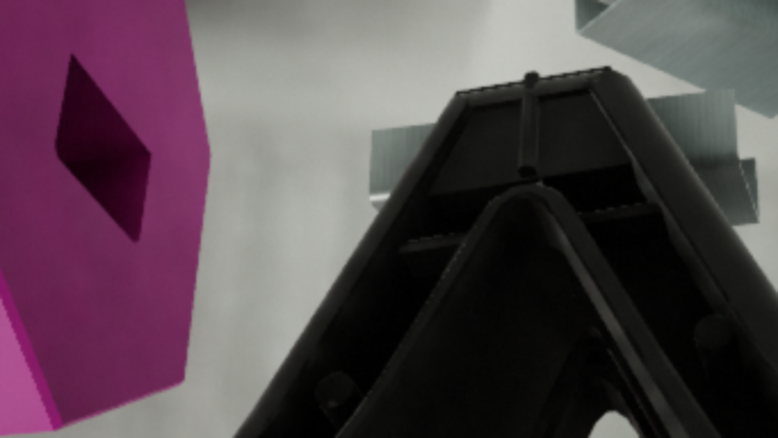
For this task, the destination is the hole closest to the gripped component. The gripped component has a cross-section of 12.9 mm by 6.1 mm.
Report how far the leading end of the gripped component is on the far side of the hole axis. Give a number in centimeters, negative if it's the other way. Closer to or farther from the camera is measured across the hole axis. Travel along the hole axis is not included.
-0.2

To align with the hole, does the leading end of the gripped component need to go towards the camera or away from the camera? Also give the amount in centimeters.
away, 0.2 cm

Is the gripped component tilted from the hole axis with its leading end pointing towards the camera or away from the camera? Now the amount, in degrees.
away, 5°

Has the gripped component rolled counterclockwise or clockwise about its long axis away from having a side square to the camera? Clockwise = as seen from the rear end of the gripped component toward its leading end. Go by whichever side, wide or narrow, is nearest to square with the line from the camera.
clockwise

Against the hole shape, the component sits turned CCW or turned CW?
CCW

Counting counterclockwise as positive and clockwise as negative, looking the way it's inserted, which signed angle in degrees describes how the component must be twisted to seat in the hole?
-5°

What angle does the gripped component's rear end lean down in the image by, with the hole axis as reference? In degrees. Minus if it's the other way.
-1

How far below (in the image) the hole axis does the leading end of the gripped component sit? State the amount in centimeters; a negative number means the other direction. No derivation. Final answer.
0.6

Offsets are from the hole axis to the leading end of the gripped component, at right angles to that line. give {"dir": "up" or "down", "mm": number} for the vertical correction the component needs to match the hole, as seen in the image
{"dir": "up", "mm": 6}
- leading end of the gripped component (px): (398, 198)
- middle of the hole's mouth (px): (106, 153)
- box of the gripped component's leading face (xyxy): [368, 130, 425, 261]
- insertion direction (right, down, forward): [-1.00, 0.09, 0.04]
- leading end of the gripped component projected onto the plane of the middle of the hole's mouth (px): (100, 225)
